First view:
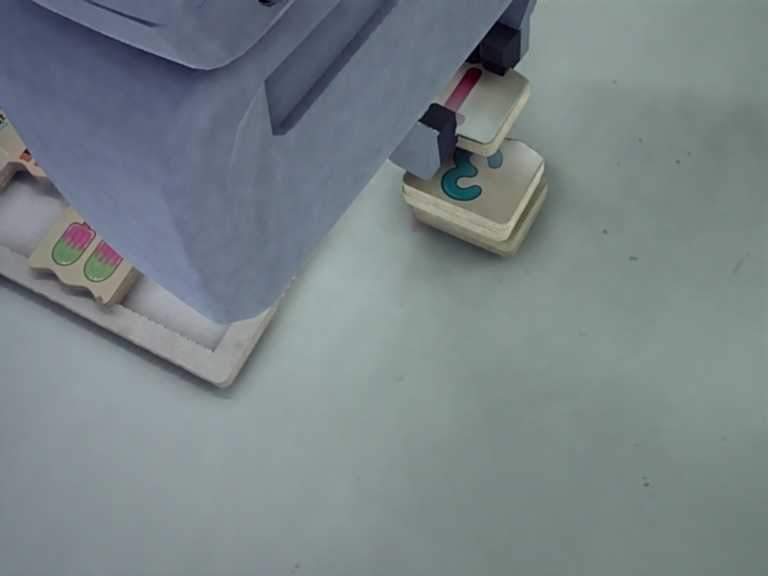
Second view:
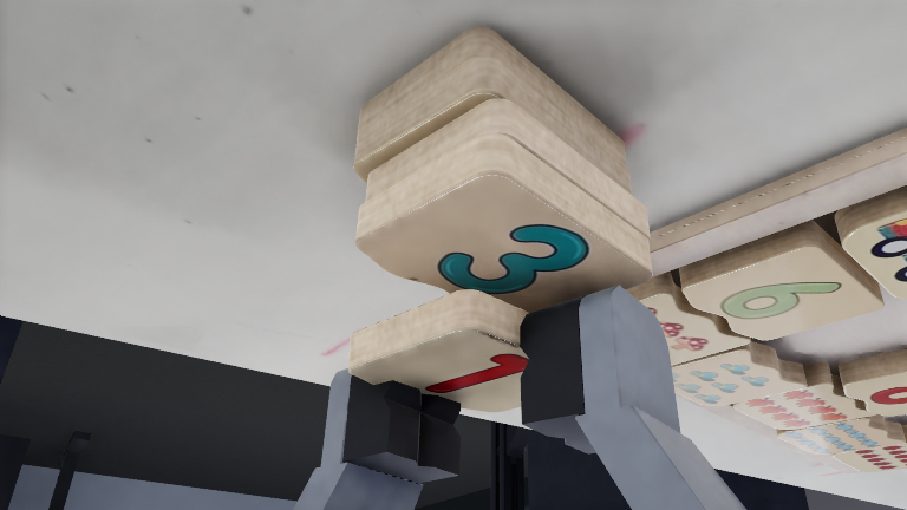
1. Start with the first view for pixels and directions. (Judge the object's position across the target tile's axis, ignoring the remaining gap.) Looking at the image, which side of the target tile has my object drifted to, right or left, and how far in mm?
Left, 2 mm
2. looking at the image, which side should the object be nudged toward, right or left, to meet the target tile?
right
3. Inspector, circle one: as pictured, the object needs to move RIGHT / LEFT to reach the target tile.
Right
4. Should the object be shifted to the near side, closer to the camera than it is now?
Yes
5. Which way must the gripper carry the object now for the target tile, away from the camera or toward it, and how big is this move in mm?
Toward the camera, 20 mm.
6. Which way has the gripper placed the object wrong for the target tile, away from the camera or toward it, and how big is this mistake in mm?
Away from the camera, 20 mm.
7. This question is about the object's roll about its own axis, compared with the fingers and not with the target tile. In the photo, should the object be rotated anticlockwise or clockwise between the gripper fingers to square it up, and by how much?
It should be rotated 5° clockwise between the fingers.
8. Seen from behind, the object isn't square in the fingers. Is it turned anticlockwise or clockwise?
anticlockwise
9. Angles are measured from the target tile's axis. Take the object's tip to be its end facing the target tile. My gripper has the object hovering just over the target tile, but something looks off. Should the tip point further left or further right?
Further left.
